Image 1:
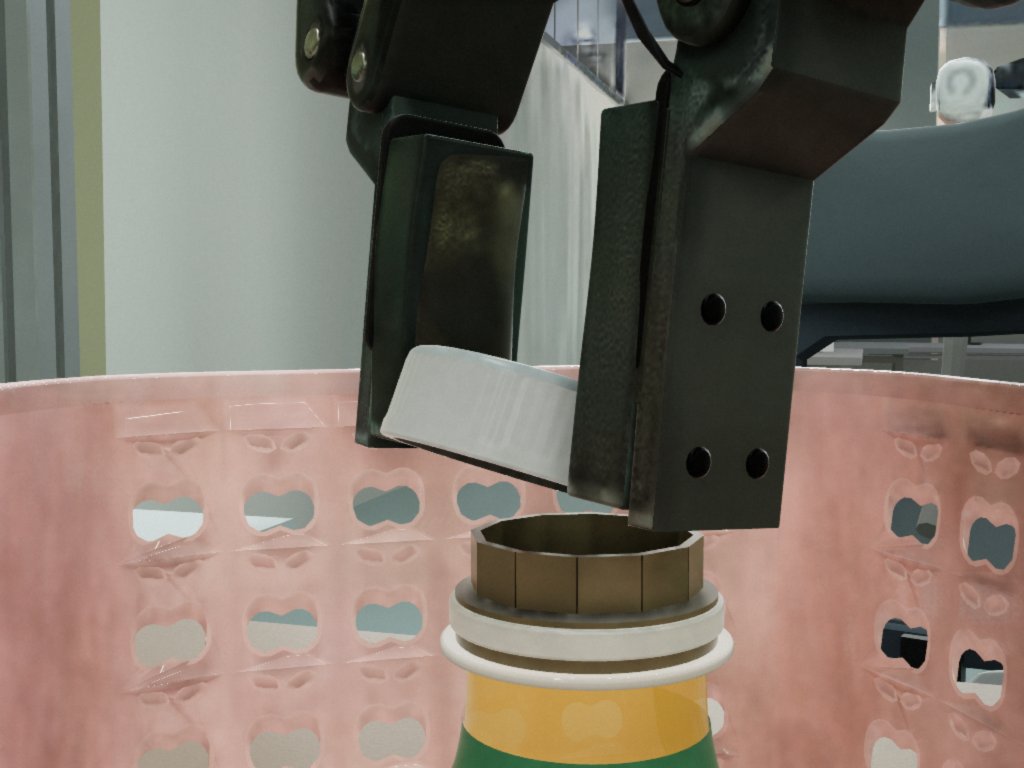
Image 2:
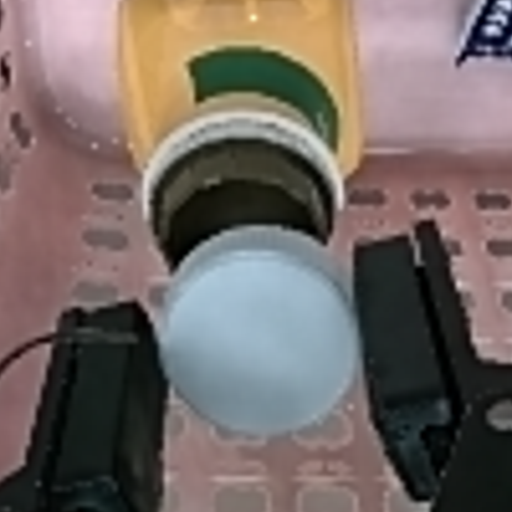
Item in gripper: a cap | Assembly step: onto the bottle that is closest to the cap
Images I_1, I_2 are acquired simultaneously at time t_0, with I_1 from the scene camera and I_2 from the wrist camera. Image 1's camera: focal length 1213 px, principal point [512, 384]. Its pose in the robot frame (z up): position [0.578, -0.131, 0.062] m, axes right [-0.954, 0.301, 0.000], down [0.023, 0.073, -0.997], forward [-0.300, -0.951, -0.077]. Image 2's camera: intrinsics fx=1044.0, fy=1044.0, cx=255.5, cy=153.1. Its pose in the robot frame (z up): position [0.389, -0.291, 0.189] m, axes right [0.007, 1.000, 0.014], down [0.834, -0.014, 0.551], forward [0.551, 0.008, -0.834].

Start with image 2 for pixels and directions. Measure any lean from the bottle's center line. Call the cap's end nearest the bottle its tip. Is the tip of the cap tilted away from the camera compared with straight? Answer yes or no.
yes
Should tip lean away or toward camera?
toward
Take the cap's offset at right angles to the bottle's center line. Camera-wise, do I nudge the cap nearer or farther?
nearer
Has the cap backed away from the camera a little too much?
Yes
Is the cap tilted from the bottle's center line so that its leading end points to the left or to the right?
Right
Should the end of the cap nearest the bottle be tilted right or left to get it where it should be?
left
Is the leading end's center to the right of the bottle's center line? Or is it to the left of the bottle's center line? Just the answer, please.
Right
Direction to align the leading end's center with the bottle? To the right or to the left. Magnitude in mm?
3.8 mm left
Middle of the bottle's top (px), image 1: [585, 532]
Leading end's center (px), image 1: [515, 474]
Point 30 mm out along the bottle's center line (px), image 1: [586, 323]
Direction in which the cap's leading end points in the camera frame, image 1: [-0.29, 0.95, -0.10]
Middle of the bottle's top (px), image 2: [242, 242]
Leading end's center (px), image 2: [263, 319]
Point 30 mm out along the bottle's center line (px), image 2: [242, 350]
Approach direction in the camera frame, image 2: [-0.01, -0.55, 0.83]
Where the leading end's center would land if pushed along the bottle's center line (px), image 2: [262, 287]
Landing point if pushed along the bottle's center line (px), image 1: [515, 542]
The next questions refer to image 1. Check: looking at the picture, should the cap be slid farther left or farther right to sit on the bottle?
Farther right
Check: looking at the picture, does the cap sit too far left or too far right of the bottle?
Too far left
